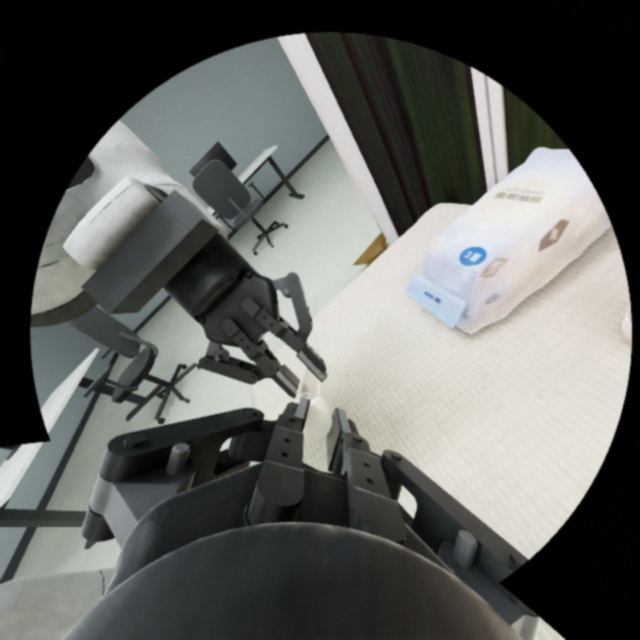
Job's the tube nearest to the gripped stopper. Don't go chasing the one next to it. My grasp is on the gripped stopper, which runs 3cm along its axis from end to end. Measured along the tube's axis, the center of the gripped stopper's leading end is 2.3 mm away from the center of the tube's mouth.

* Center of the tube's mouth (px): [306, 405]
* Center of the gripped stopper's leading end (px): [318, 407]
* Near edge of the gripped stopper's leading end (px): [319, 396]
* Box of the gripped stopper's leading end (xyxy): [307, 396, 329, 418]
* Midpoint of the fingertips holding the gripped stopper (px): [318, 421]
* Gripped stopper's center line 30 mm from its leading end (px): [317, 422]
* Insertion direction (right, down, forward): [0.01, -0.08, 1.00]
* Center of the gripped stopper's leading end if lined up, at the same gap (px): [306, 406]
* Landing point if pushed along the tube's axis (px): [318, 406]
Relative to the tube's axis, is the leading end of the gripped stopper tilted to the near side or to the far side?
Far side
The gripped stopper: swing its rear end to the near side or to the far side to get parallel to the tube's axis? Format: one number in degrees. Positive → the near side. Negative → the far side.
-7
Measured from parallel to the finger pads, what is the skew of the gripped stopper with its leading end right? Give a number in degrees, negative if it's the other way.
0
